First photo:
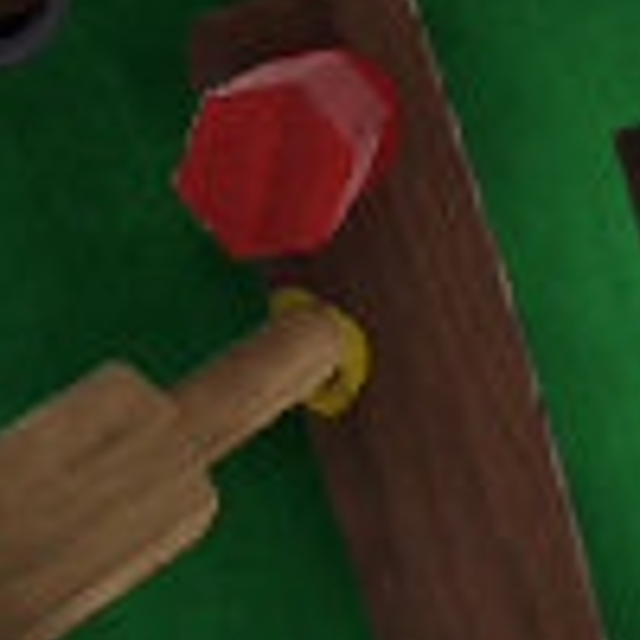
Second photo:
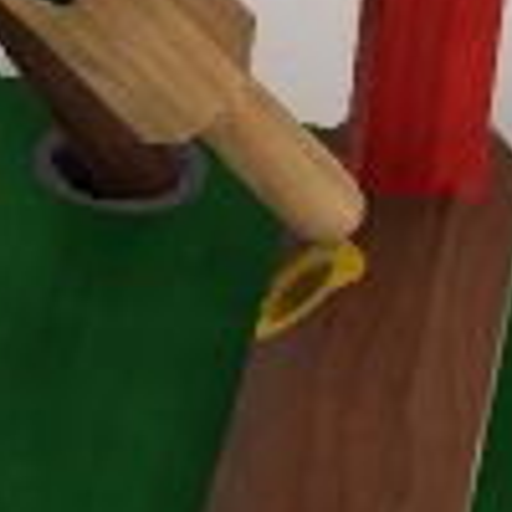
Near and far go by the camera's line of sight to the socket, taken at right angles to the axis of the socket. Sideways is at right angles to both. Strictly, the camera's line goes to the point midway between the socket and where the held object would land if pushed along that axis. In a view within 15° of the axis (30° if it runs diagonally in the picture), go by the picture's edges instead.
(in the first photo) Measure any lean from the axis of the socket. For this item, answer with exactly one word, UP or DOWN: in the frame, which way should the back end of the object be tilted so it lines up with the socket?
UP

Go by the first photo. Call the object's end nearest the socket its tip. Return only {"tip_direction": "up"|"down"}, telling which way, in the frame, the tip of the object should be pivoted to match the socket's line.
{"tip_direction": "down"}

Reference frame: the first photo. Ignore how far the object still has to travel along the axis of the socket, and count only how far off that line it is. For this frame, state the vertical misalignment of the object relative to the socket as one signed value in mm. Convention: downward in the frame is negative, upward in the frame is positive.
+1.3 mm

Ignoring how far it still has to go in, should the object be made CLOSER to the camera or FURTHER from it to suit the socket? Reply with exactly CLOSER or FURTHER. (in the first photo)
FURTHER

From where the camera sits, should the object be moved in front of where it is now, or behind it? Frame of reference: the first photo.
behind
